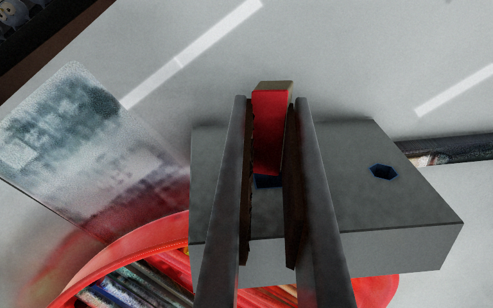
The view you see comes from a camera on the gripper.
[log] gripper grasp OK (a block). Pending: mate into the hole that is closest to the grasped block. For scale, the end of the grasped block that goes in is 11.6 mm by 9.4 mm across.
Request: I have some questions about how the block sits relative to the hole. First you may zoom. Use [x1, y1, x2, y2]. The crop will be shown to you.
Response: [150, 80, 330, 260]
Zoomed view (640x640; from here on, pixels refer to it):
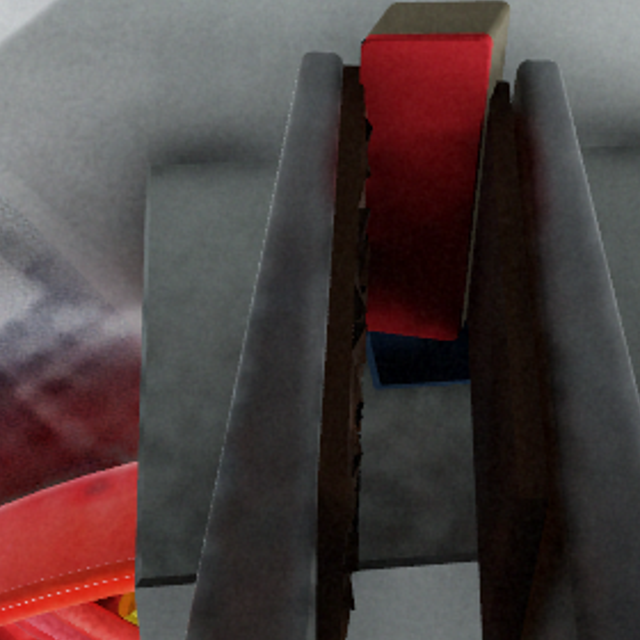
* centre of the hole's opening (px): (432,349)
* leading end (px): (415,314)
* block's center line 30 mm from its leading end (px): (431,52)
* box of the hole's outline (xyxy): [366, 315, 502, 385]
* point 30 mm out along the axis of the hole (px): (450,113)
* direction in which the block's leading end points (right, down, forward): [-0.01, 0.83, 0.56]
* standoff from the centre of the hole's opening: 8.7 mm
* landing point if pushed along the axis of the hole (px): (411,377)

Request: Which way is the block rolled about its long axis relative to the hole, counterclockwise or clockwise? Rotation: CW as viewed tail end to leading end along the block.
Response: clockwise

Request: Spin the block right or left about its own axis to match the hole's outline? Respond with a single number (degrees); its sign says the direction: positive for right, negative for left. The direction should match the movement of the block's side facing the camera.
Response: +24.3

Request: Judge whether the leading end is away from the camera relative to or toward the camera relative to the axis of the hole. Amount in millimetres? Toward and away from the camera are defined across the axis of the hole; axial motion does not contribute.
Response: toward, 5.2 mm

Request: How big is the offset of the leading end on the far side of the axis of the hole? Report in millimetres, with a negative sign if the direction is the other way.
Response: -5.2

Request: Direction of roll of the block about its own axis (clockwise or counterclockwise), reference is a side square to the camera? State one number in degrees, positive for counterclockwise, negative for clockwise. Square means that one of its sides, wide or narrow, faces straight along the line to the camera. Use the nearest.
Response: -12.7

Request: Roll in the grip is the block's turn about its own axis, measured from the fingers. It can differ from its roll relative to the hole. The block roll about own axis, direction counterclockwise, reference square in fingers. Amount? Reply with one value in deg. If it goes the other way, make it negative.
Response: -15.7

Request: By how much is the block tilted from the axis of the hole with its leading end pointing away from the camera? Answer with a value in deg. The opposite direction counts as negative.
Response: -0.5
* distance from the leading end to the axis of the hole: 5.6 mm
